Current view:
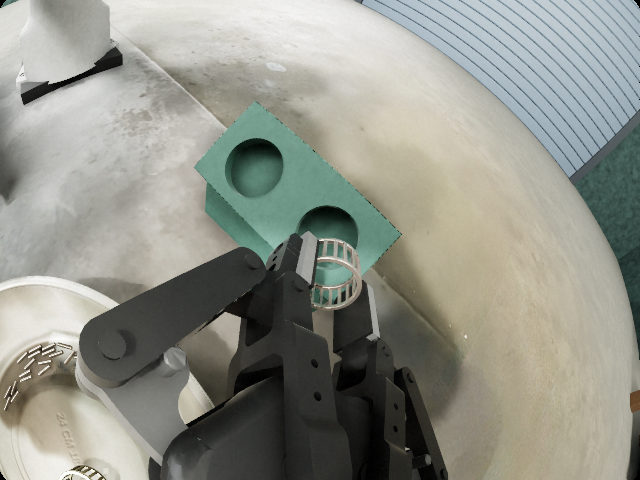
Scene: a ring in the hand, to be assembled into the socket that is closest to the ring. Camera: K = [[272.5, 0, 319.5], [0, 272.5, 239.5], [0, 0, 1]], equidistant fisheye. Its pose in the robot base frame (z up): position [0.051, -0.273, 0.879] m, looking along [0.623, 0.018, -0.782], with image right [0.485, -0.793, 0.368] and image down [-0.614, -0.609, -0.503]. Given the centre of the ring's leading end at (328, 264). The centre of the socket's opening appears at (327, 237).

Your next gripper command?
Tilt the ring's back end 29 deg toward the top of the picture, pivoting on its leading end. Move the ring 13.5 mm toward the top of the picture. Then slide it straight in.

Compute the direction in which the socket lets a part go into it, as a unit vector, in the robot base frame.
[0.67, 0.00, -0.74]

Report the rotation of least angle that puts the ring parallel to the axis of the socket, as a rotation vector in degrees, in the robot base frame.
[-12, 24, -11]

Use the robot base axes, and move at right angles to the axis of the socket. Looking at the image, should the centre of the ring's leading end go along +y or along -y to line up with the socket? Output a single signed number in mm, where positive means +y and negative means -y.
+9.3
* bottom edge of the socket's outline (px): (327, 270)
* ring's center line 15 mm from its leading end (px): (327, 282)
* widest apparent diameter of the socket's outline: 65 px
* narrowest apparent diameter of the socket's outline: 64 px
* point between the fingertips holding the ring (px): (327, 277)
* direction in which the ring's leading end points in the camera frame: [0.07, -0.51, 0.85]

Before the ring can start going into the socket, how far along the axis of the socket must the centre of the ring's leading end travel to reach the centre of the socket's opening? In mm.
Unclear from nearly end-on: probably 8 to 25 mm. A side view would help.
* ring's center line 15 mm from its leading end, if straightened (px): (328, 268)
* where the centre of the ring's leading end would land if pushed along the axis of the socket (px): (329, 260)
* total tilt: 29 deg
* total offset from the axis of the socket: 13.6 mm
